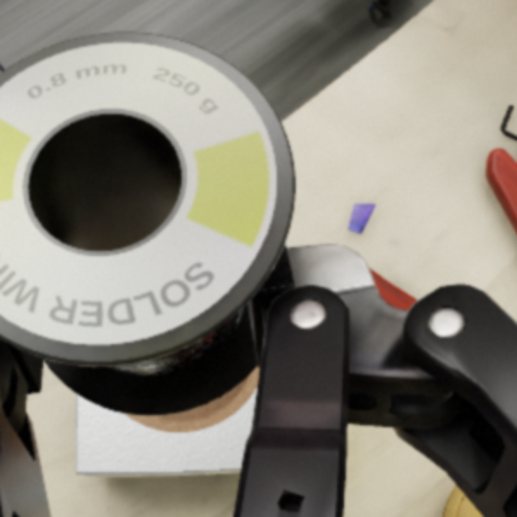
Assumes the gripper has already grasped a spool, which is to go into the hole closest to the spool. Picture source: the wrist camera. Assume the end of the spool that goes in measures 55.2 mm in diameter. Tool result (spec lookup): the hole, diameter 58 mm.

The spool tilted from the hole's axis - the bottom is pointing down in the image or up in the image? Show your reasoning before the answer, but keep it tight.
Bottom at (153, 290)
50 mm back along its center line: (114, 193)
If it were straight, that would be at (111, 202)
The difference has a component of 9.0 px up in the image
At about 6.05 px/mm, that's 9.0 / 6.05 = 1.5 mm
Its top leans asin(1.5 / 50) = 2° that way, so its bottom points down in the image
Answer: down

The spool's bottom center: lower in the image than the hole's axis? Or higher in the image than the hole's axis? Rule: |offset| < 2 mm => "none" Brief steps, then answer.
Bottom at (153, 290), hole at (180, 349)
Gap along the axis ≈ 132.2 mm
Pushed straight in, it lands at (196, 379)
Its miss has a component of 30.3 px down in the image
Scale that way ≈ 2.47 px/mm
Offset = 30.3 / 2.47 = 12.3 mm
Answer: lower
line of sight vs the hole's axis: 12°
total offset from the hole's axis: 13.7 mm
